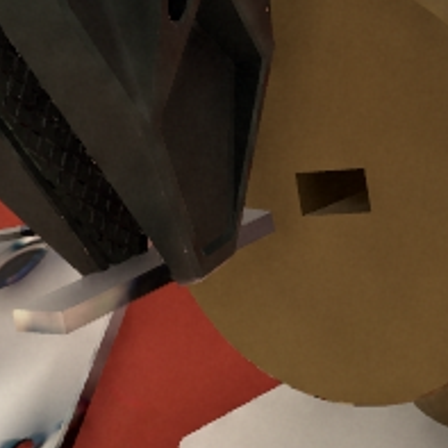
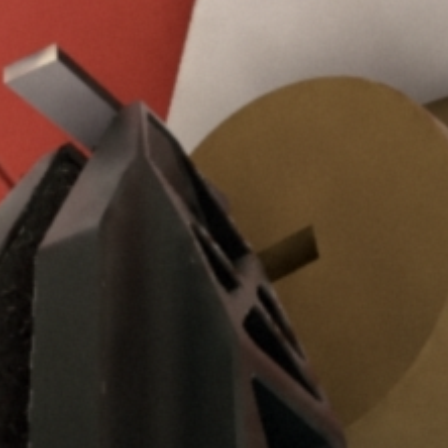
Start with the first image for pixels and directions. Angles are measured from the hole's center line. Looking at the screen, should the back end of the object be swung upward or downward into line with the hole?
upward
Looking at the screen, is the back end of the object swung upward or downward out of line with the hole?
downward
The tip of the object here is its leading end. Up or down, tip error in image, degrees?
Up 2.4°
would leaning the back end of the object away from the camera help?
no
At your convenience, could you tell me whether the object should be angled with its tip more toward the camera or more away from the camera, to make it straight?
Away
